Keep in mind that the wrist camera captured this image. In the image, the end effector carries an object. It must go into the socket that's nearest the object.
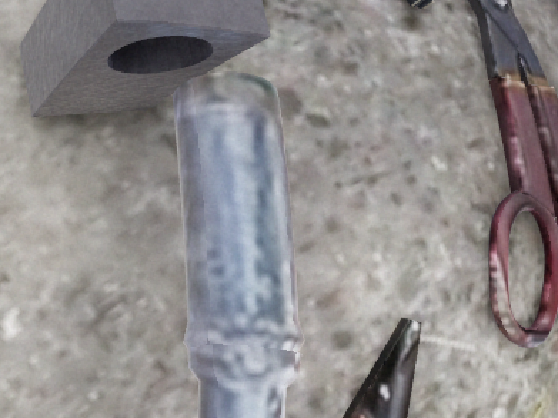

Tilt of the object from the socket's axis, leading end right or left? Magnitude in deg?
4 deg right
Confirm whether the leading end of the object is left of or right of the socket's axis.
right
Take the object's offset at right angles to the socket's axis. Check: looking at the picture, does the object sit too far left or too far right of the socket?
Too far right
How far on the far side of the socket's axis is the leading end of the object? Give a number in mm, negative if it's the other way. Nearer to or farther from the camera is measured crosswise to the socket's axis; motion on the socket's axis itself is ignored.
-0.4
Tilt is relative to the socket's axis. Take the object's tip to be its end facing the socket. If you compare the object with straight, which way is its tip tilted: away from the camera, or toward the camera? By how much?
Away from the camera, 13 degrees
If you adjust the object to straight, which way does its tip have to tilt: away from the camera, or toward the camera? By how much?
Toward the camera, 13 degrees
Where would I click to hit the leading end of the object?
(225, 97)
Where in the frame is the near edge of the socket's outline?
(153, 37)
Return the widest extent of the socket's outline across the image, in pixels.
108
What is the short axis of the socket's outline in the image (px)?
36
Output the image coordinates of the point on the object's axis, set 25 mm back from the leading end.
(234, 173)
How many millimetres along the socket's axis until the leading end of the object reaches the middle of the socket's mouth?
16.2 mm
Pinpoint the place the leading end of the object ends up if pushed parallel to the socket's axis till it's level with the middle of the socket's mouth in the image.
(214, 48)
